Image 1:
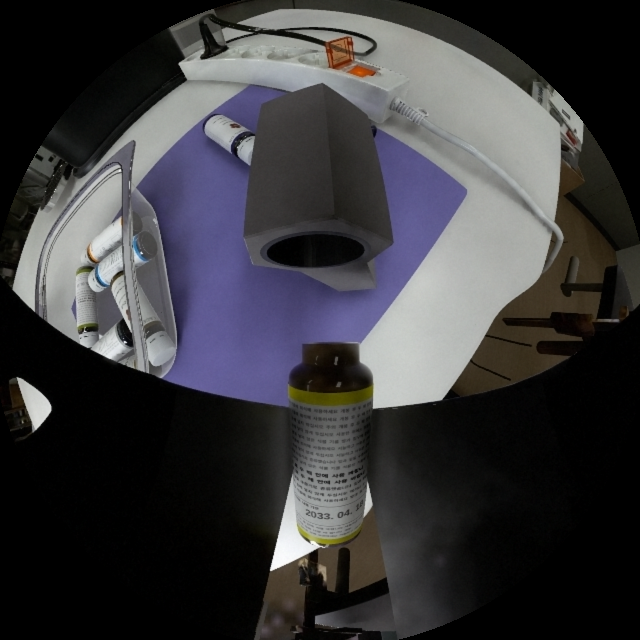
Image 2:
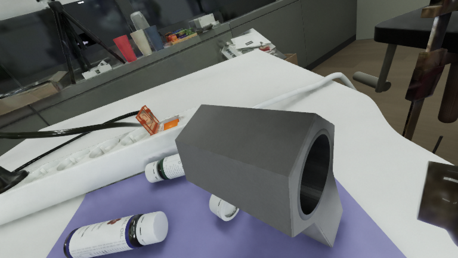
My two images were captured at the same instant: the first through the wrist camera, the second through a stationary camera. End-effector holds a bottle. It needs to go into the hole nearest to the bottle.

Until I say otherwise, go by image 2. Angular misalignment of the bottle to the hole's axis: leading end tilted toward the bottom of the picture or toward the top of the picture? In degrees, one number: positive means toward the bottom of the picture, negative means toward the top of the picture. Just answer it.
-1
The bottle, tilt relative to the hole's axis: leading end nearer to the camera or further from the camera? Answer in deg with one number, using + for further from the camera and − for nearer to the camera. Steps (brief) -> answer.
If it were straight, the bottle would be seen about 95° from end-on
It's seen about 93° from end-on
Its rear end leans 95 - 93 = 2° nearer to the camera, so its leading end points further from the camera
Answer: 2
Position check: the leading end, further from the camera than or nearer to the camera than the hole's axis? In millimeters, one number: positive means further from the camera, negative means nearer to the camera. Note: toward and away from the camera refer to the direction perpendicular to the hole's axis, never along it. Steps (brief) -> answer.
Image 2: leading end at x=422, y=189, hole at x=317, y=174
Image 1: leading end at x=330, y=343, hole at x=315, y=253
Let g be the gap along the axis, d the offset away from image 2's camera, and s the offset downward in image 2
s ≈ -3.6 mm
In image 2 it looks 25.6 mm out along the axis: 0.96 g + 0.26 d + 0.01 s = 25.6
In image 1 it looks 3.2 mm across the axis (right is positive): 0.69 d - 0.72 s = 3.2
Solving: g = 26.5 mm, d = 0.9 mm
Answer: 0.9
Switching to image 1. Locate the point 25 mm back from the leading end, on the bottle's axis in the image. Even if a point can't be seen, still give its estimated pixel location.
x=330, y=427
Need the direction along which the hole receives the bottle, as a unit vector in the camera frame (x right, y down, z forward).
[-0.04, -1.00, 0.04]
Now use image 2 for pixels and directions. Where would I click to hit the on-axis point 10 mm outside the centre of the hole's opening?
x=349, y=183
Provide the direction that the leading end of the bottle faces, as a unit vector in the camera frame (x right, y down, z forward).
[-0.71, -0.15, 0.69]
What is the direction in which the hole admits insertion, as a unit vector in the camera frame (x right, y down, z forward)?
[-0.73, -0.14, 0.67]
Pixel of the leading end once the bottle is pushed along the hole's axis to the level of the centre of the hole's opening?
x=319, y=164
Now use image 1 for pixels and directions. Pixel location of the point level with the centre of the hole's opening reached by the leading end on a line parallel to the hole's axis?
x=326, y=251
